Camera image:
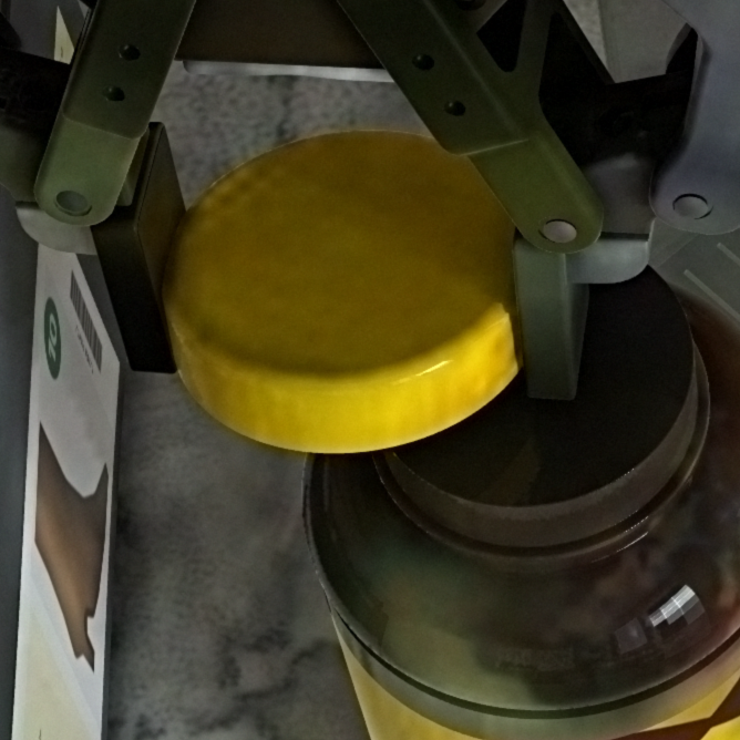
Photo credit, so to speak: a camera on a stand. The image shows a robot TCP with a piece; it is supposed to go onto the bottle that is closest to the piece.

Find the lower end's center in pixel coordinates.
(356, 318)
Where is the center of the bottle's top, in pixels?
(530, 364)
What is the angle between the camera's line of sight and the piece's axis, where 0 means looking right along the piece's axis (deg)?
45 degrees
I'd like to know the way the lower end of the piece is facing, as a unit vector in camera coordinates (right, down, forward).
[0.13, 0.69, 0.71]
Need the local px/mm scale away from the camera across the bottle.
5.6
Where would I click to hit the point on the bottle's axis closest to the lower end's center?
(526, 339)
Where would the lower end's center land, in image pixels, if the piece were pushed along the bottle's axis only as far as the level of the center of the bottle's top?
(363, 343)
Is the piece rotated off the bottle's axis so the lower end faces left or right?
left
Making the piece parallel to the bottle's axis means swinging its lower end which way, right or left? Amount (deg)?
right, 4 degrees
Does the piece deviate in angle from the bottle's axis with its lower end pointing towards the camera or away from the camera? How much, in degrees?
towards, 13 degrees
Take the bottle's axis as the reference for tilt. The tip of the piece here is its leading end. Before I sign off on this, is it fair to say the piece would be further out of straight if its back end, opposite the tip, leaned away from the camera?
Yes
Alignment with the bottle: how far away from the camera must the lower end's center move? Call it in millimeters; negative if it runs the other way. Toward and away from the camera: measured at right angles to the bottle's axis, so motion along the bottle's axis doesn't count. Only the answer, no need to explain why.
-10.3
